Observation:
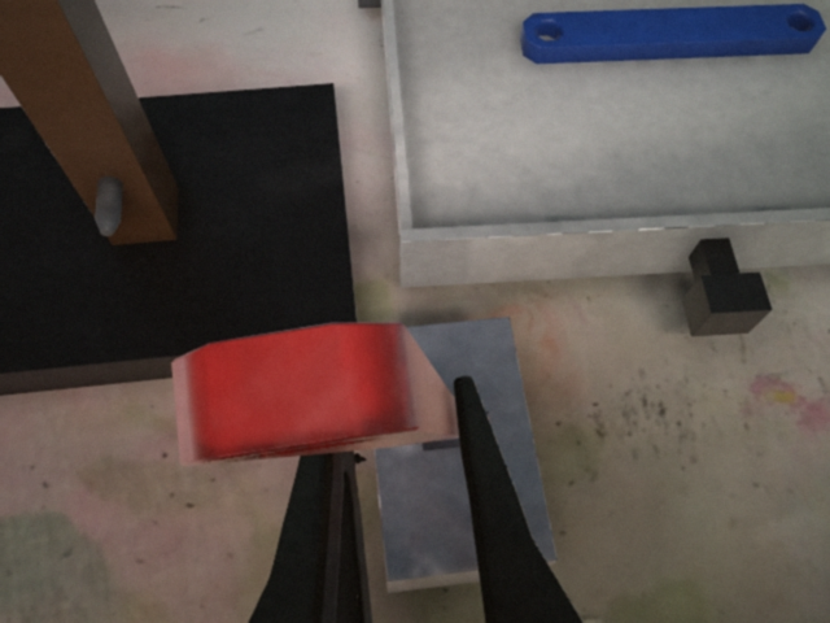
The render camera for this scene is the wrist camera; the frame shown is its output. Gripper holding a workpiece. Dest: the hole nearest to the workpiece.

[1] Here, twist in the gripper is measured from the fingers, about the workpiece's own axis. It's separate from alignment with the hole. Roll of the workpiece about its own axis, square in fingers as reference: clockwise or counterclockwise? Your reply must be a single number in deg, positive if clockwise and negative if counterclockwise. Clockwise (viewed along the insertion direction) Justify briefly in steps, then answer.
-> Across its leading end, its midline runs from x=425, y=410 to x=430, y=441
Square in the fingers, that would run from x=425, y=410 to x=429, y=441
So it's rolled about 1° counterclockwise
=> -1
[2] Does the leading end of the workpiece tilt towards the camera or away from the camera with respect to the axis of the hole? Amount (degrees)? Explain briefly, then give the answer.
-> Leading end at x=427, y=425
50 mm back along its center line: x=411, y=421
If it were straight, that would be at x=436, y=358
The difference has a component of 63.2 px towards the camera
At about 4.24 px/mm, that's 63.2 / 4.24 = 14.9 mm
Its top leans asin(14.9 / 50) = 17° that way, so its leading end points away from the camera
=> 17 degrees away
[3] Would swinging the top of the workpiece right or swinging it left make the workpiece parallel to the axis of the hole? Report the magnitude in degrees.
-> 3 degrees right
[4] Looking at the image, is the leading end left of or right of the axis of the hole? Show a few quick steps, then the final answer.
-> Leading end at x=427, y=425, hole at x=456, y=430
Gap along the axis ≈ 3.4 mm
Pushed straight in, it lands at x=427, y=429
Its miss has a component of 29.0 px left
Scale that way ≈ 3.45 px/mm
Offset = 29.0 / 3.45 = 8.4 mm
=> Left
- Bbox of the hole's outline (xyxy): [418, 410, 494, 451]
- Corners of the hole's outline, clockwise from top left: x=418, y=418, x=488, y=410, x=494, y=443, x=423, y=451
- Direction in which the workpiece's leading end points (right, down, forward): [0.09, 0.17, 0.98]
